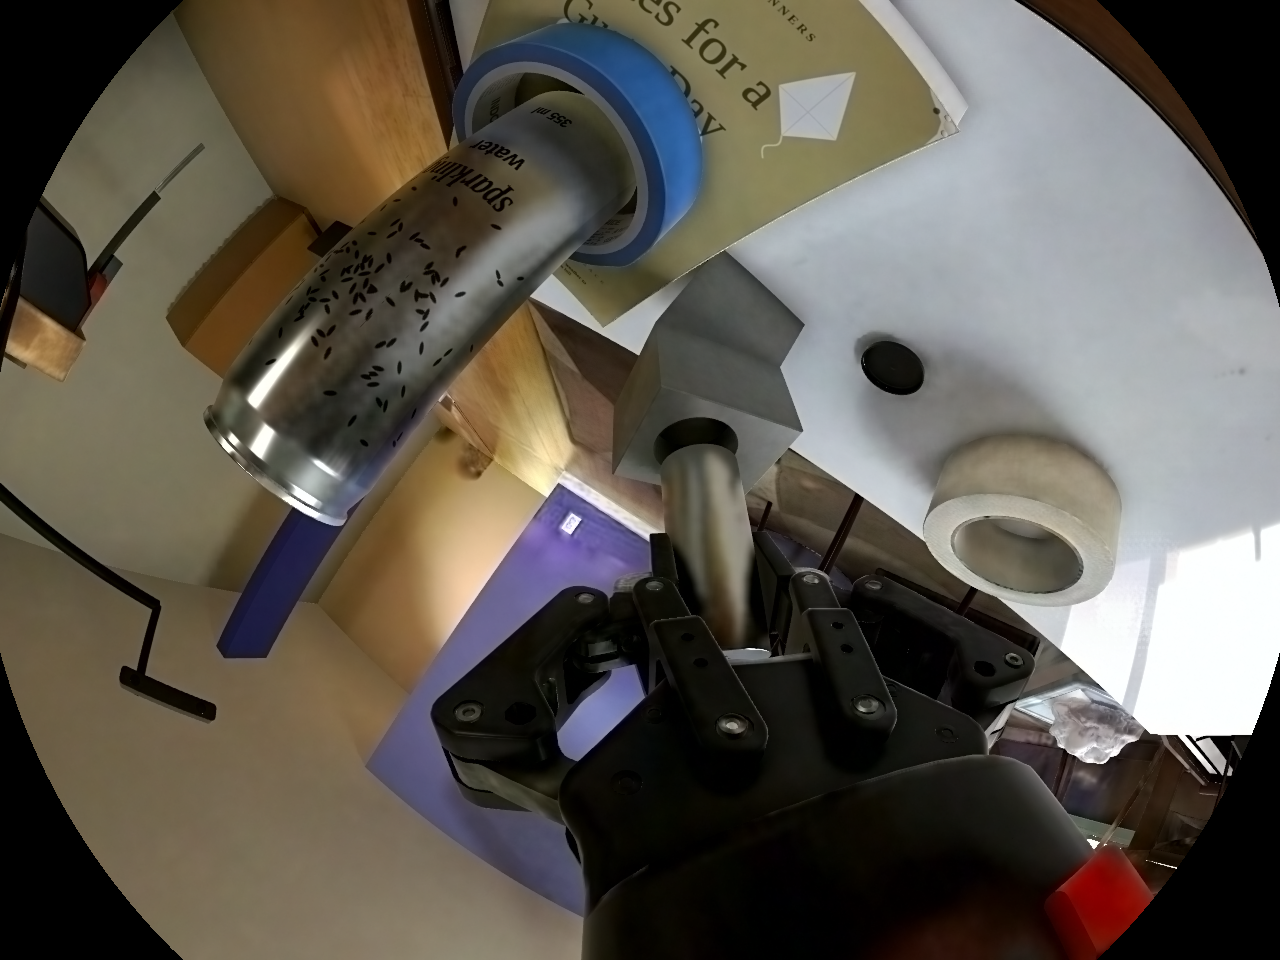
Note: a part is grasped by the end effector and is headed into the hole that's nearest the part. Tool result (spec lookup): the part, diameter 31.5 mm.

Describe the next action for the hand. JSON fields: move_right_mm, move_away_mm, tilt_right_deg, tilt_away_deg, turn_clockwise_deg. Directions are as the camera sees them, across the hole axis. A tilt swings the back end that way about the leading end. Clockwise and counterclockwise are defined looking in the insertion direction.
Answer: {"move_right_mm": -0.1, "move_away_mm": -7.2, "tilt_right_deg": -1, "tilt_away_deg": -3, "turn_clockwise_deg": 0}
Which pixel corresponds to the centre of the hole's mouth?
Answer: [695, 448]
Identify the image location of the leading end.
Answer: [699, 469]
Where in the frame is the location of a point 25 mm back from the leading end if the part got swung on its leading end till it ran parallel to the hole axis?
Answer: [705, 521]
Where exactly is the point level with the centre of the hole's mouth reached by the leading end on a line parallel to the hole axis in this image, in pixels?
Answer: [697, 459]
